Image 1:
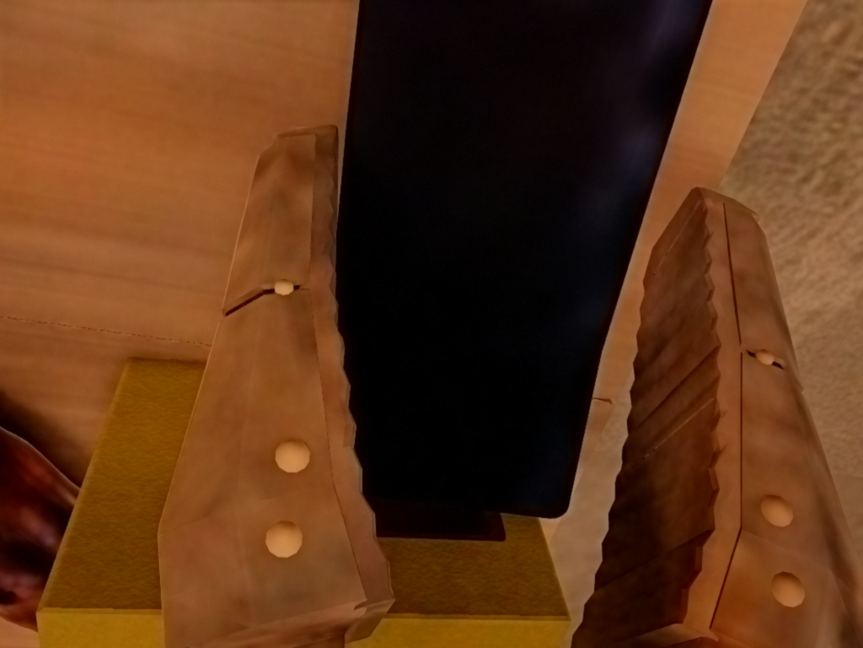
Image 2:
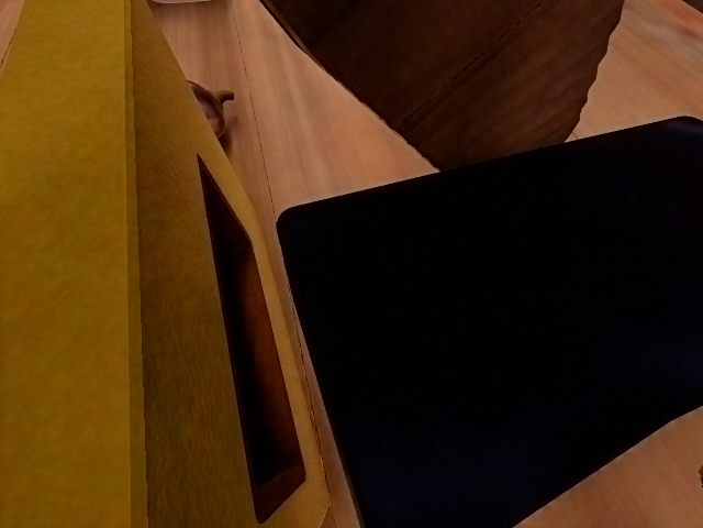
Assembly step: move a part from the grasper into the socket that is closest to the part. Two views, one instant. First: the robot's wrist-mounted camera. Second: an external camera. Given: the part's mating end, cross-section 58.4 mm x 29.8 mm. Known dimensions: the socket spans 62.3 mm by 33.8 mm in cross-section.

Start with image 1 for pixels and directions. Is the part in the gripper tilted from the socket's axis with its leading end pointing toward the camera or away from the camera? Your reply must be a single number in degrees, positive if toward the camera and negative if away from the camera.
7

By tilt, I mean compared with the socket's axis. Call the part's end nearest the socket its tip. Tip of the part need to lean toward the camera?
No

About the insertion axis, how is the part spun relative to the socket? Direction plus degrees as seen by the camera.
CW 8°

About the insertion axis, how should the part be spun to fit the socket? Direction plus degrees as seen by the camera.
CCW 8°

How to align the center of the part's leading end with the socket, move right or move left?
Left

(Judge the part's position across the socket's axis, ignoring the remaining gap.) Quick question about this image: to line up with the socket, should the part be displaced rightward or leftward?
It should be displaced leftward.

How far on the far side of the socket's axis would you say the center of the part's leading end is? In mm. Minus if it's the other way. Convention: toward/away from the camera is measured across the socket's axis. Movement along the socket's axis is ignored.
-2.8

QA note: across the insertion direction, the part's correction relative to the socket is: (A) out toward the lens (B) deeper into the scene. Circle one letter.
B
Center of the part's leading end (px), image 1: (440, 471)
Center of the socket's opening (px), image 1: (363, 480)
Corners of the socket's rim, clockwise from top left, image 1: (243, 429), (470, 443), (493, 535), (231, 525)
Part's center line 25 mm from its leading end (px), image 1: (457, 381)
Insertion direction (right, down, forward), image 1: [-0.18, 0.84, 0.51]
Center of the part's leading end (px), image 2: (316, 371)
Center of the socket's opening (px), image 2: (252, 317)
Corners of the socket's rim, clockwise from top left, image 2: (201, 166), (251, 244), (302, 462), (256, 494)
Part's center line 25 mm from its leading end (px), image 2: (433, 329)
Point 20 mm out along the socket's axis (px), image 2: (336, 289)
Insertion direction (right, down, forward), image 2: [-0.94, 0.31, -0.12]
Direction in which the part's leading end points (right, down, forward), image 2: [-0.94, 0.26, -0.23]
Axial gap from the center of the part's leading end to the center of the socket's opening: 10.9 mm
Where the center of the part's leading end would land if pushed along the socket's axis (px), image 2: (258, 392)
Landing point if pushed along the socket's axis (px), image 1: (432, 503)

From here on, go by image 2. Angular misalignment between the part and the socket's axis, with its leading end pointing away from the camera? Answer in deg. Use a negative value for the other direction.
-7

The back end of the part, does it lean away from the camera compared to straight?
Yes
